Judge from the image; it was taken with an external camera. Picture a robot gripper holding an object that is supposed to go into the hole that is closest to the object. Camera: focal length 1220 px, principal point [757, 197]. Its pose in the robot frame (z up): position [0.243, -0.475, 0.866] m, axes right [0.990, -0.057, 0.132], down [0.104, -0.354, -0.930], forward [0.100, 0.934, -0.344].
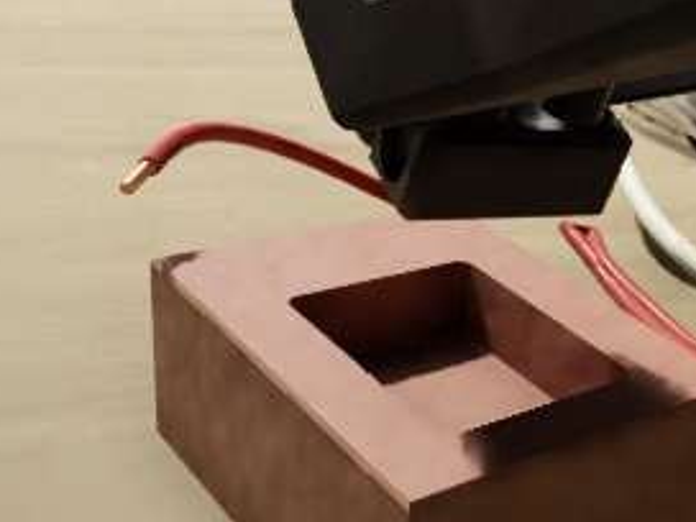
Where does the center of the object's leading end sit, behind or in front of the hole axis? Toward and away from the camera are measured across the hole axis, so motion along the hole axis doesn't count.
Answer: in front
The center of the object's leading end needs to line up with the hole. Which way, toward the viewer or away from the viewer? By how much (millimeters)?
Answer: away, 2.6 mm
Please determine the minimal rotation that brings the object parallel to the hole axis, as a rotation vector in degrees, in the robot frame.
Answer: [-12, -15, 0]
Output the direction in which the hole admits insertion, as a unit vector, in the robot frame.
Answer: [0.00, 0.00, -1.00]
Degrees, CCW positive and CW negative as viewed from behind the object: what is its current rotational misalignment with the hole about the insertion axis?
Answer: -8°
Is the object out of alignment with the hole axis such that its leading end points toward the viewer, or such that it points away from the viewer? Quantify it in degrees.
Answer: away, 14 degrees
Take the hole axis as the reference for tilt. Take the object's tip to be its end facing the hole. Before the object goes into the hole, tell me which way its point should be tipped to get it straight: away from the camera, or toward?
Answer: Toward
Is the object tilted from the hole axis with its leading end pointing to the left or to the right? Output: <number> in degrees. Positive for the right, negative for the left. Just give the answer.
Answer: -13
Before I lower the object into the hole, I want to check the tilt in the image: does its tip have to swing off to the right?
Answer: Yes
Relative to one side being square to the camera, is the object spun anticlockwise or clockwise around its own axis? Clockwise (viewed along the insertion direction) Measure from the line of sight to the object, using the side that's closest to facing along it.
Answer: anticlockwise
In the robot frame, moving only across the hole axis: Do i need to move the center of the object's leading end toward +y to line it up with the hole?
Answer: yes
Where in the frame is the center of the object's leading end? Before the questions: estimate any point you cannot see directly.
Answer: [447, 125]
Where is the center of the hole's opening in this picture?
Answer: [455, 336]
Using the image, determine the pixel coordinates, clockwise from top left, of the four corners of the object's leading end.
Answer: [295, 30], [485, 44], [606, 223], [398, 230]
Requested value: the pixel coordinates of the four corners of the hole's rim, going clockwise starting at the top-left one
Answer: [282, 299], [464, 259], [636, 374], [443, 438]
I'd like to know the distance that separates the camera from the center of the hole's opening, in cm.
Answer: 13.6 cm
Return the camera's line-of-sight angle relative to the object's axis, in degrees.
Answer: 58 degrees
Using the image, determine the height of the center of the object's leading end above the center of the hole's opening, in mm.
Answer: 24.7 mm
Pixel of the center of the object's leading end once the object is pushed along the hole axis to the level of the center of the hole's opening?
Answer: [437, 347]
